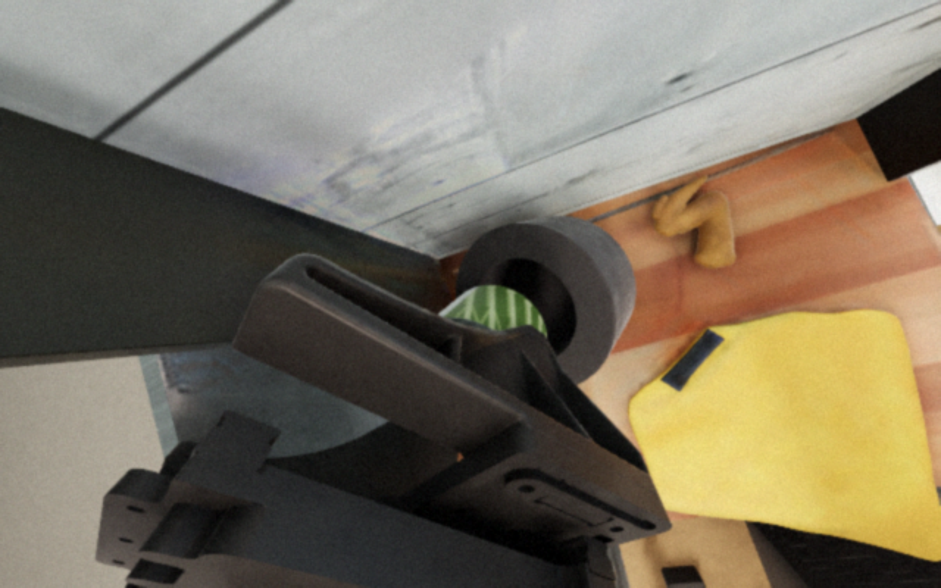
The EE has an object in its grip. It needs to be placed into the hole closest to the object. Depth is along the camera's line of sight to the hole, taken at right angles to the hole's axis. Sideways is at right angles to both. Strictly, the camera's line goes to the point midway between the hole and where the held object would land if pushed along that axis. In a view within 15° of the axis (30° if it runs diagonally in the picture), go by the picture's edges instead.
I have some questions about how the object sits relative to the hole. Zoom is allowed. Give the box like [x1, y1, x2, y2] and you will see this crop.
[380, 130, 640, 390]
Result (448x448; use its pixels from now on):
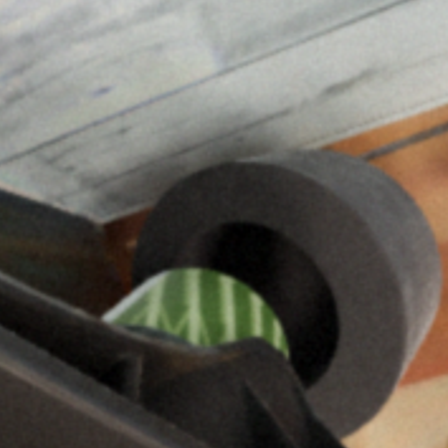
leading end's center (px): [198, 351]
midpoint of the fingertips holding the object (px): [189, 407]
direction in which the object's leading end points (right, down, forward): [0.35, -0.31, 0.88]
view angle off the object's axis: 31°
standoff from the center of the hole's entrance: 14 mm
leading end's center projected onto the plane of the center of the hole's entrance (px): [218, 338]
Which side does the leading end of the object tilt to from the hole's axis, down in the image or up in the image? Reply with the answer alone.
up
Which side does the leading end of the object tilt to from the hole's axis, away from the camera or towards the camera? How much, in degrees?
away, 13°
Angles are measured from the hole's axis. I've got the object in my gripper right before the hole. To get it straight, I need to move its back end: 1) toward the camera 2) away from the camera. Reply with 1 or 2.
2
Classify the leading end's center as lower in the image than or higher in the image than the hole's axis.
lower
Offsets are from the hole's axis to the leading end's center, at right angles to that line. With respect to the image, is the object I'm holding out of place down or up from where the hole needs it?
down
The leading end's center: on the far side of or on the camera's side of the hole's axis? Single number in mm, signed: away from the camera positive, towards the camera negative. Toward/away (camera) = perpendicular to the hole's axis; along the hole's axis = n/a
17
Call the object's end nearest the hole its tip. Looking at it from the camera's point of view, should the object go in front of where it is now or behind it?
front
